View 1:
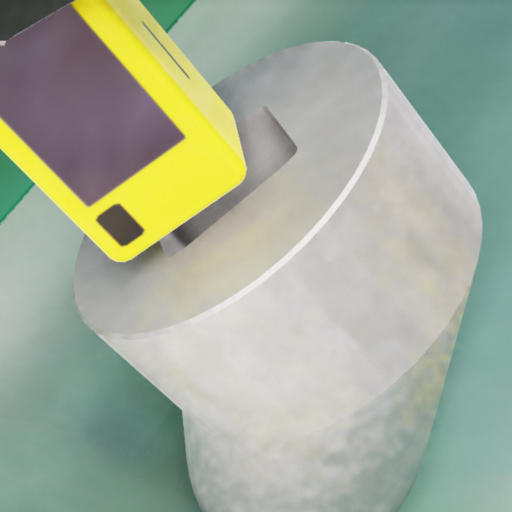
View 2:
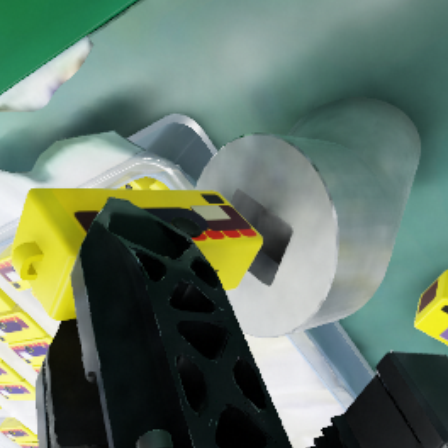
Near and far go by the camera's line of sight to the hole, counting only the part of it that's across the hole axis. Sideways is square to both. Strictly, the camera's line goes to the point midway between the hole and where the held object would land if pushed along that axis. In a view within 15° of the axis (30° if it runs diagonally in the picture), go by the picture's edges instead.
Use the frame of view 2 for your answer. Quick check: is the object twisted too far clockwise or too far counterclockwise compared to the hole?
clockwise
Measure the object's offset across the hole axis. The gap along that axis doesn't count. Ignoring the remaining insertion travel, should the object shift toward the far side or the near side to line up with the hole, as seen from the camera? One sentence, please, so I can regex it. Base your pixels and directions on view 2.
It should shift toward the near side.
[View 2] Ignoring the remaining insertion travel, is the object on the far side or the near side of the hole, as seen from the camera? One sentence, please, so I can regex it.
It is on the far side.
